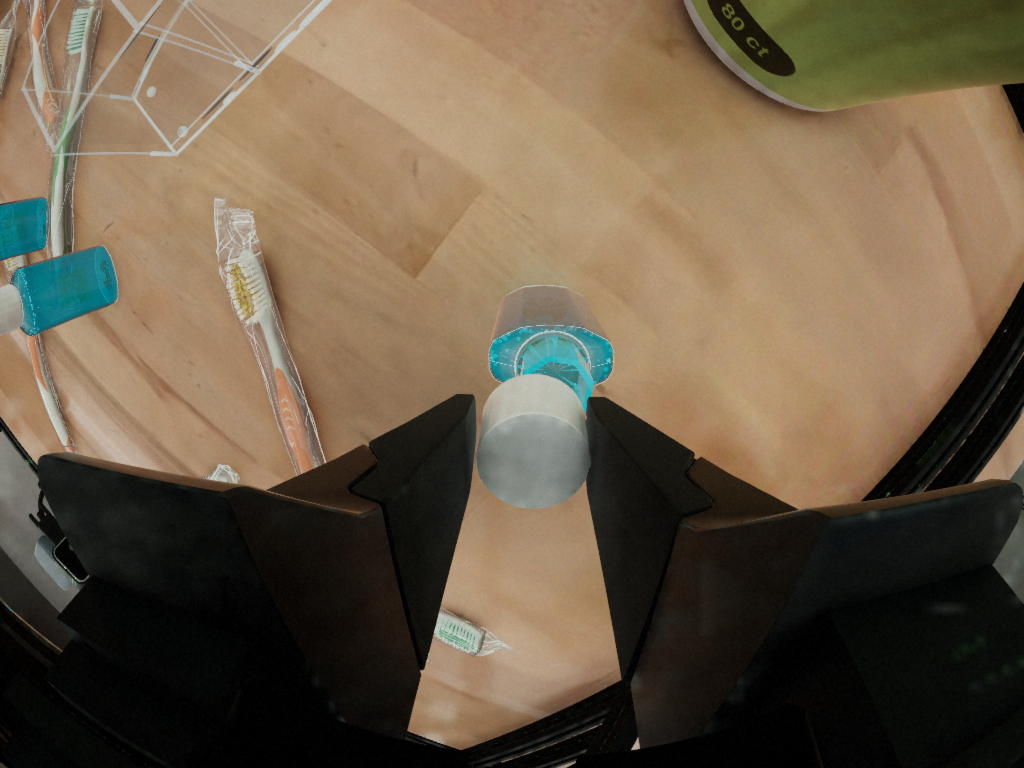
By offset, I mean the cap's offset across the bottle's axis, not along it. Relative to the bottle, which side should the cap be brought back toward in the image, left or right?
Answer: Right
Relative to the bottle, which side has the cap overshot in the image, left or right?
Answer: Left
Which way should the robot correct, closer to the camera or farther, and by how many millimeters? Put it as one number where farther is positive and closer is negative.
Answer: -4.1 mm
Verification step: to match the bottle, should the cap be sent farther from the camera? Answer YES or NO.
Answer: NO
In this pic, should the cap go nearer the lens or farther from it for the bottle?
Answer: Nearer
